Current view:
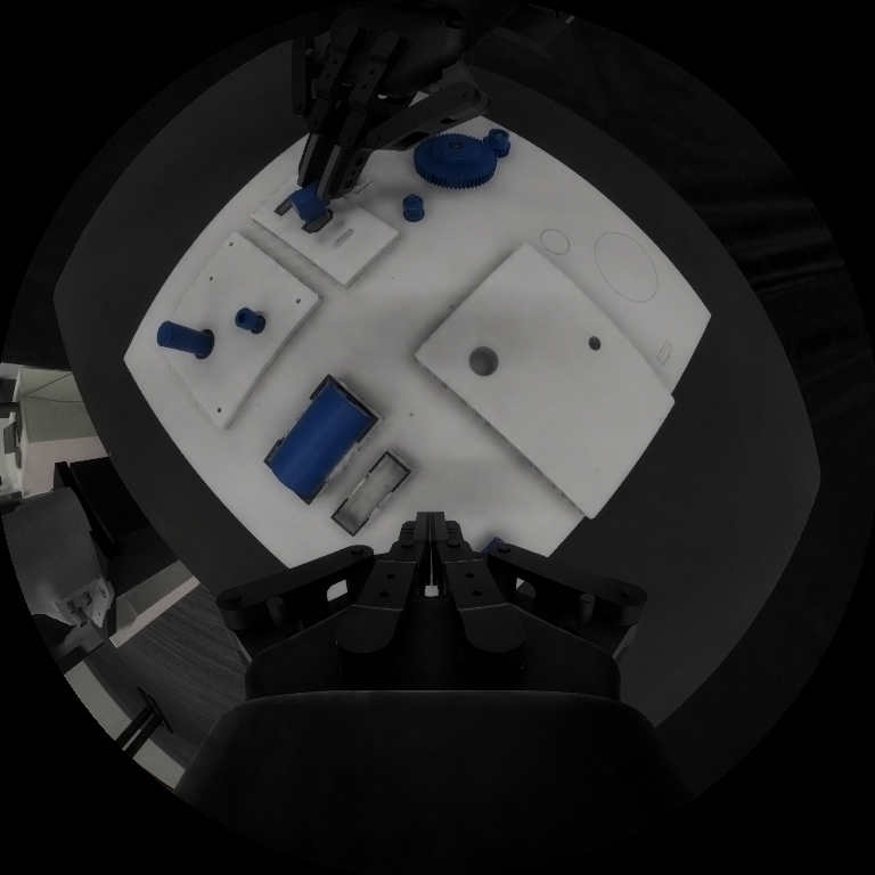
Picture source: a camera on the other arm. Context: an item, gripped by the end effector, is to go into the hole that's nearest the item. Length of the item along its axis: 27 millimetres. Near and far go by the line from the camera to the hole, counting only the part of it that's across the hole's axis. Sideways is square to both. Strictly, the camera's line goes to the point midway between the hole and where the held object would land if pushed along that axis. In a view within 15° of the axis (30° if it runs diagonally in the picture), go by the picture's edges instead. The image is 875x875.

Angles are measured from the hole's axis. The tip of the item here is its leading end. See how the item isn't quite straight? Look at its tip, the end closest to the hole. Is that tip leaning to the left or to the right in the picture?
Left
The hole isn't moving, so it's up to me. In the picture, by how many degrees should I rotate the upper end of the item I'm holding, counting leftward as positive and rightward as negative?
5°
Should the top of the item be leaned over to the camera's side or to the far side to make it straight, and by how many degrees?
To the far side, 4 degrees.
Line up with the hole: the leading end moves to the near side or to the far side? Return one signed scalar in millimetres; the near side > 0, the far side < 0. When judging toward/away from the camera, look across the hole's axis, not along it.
0.4
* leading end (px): [315, 215]
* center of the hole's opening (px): [318, 220]
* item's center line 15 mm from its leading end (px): [311, 202]
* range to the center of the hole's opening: 23.4 cm
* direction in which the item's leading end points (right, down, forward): [-0.14, -0.09, 0.99]
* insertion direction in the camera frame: [-0.02, -0.07, 1.00]
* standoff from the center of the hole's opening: 6.6 mm
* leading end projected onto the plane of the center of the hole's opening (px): [318, 220]
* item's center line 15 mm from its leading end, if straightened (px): [308, 202]
